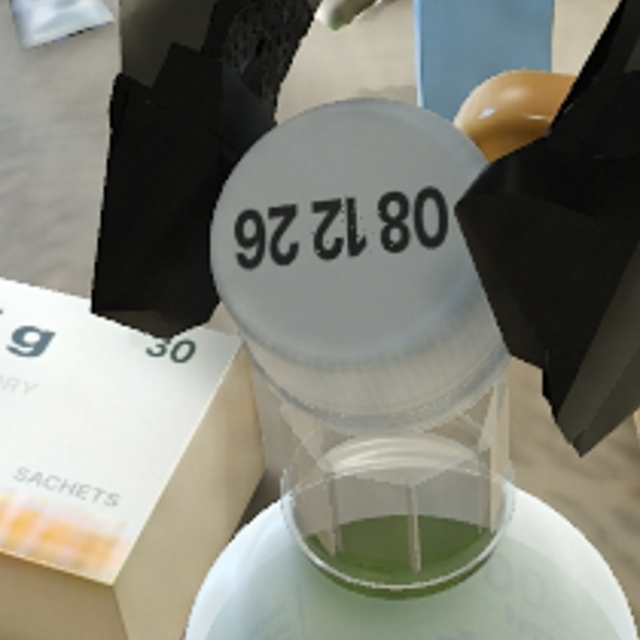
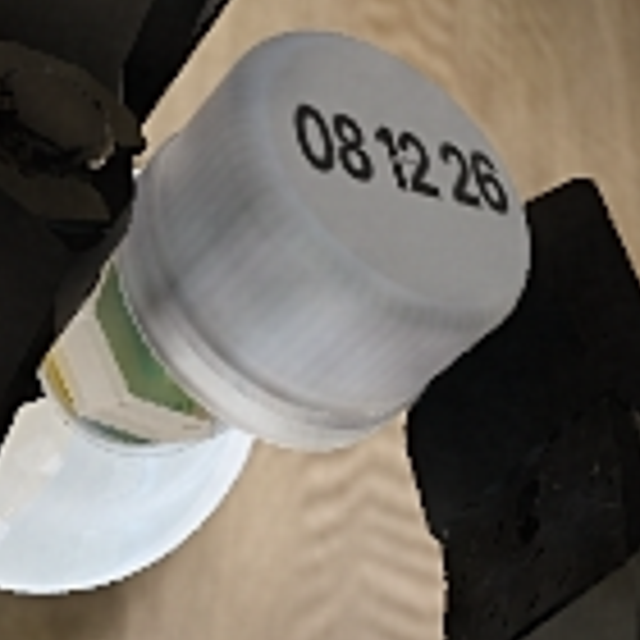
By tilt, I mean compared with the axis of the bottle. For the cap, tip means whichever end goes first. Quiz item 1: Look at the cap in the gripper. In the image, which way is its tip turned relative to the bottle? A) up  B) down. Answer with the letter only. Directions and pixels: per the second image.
B
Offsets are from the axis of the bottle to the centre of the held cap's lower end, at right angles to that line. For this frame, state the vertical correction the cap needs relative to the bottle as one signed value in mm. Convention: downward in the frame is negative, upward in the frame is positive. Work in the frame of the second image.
+0.7 mm
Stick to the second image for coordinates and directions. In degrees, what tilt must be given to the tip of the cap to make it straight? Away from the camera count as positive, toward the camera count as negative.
+16°
